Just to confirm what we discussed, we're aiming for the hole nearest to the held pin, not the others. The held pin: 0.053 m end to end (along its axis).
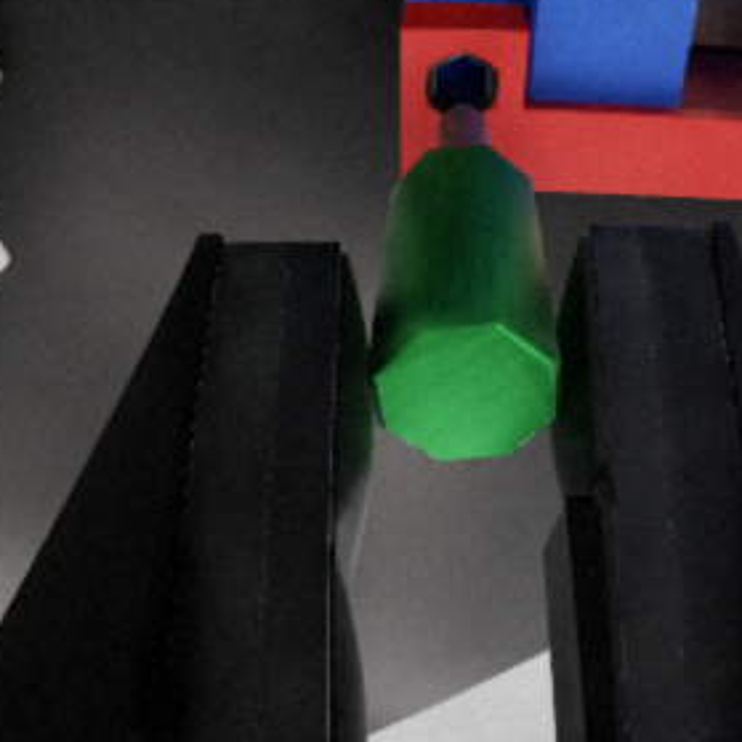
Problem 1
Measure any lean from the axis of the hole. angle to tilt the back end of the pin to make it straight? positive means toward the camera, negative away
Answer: -5°
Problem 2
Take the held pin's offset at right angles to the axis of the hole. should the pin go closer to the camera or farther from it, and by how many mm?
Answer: closer to the camera, 2 mm
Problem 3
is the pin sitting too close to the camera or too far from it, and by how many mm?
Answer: too far from the camera, 2 mm
